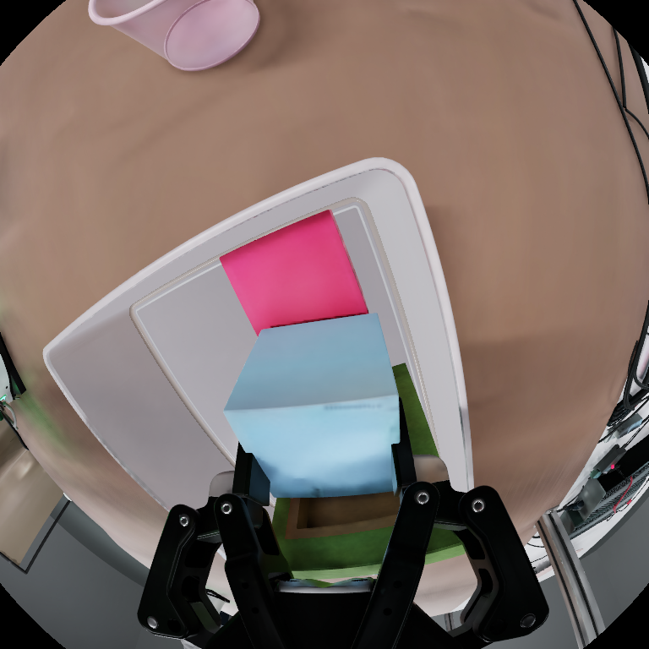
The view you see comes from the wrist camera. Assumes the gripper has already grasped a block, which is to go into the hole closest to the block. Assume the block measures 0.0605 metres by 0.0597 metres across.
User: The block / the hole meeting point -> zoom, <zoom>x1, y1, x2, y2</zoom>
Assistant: <zoom>180, 300, 450, 570</zoom>
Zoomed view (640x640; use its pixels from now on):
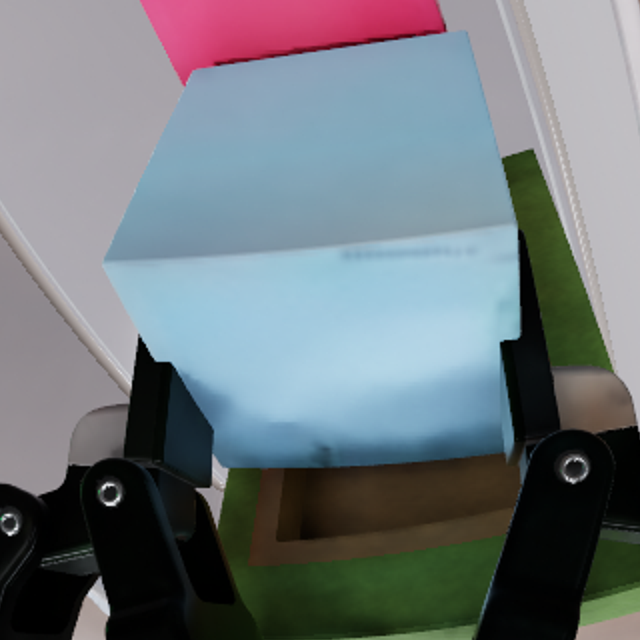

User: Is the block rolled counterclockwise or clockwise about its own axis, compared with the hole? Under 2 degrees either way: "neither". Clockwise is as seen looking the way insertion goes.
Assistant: neither
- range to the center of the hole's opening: 16.9 cm
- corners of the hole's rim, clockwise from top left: (299, 350), (511, 299), (552, 497), (275, 542)
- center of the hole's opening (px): (405, 416)

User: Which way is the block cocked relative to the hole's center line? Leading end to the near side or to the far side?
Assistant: far side

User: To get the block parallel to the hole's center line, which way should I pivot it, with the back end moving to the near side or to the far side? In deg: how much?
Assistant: far side, 7.1 degrees
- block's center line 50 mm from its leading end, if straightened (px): (282, 176)
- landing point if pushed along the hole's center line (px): (399, 405)

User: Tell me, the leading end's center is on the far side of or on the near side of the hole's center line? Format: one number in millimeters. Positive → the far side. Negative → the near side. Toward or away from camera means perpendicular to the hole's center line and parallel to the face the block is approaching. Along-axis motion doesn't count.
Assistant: 4

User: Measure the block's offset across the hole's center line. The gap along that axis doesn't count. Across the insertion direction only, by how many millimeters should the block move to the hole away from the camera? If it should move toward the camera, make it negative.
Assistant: -4 mm
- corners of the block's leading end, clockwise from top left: (260, 268), (488, 244), (521, 451), (221, 469)
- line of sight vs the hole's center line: 39.1 degrees
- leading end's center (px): (370, 350)

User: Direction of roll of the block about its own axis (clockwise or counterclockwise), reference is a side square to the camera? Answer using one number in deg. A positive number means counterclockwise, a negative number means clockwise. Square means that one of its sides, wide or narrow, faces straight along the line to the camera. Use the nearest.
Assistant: -12.3
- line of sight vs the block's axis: 39.0 degrees
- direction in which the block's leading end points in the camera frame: [0.18, 0.88, 0.44]

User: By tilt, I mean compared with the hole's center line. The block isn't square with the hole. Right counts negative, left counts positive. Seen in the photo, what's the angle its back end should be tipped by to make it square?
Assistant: 7.8°
